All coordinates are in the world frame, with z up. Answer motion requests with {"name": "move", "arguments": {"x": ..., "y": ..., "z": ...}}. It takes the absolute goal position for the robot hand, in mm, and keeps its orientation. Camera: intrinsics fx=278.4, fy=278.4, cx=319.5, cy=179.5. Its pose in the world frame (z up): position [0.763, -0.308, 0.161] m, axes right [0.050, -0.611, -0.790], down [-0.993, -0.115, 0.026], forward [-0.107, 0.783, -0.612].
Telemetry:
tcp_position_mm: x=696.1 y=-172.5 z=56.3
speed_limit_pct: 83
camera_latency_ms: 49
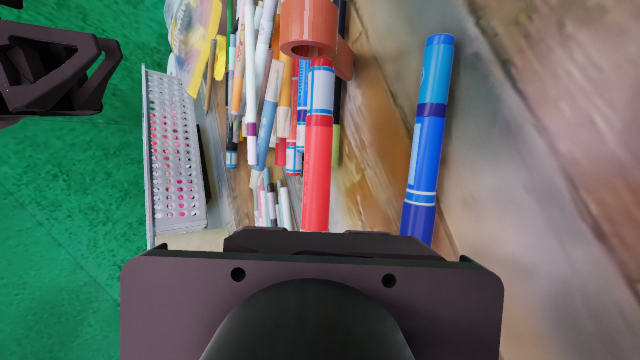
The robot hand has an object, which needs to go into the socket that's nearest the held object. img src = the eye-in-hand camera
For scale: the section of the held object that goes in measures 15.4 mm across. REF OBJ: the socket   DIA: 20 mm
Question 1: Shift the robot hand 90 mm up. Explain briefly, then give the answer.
Now at x=696.1 y=-172.5 z=56.3
Move by x=0.0 y=0.0 z=90.0
x: 696.1 + 0.0 = 696.1
y: -172.5 + 0.0 = -172.5
z: 56.3 + 90.0 = 146.3
=> {"name": "move", "arguments": {"x": 696.1, "y": -172.5, "z": 146.3}}
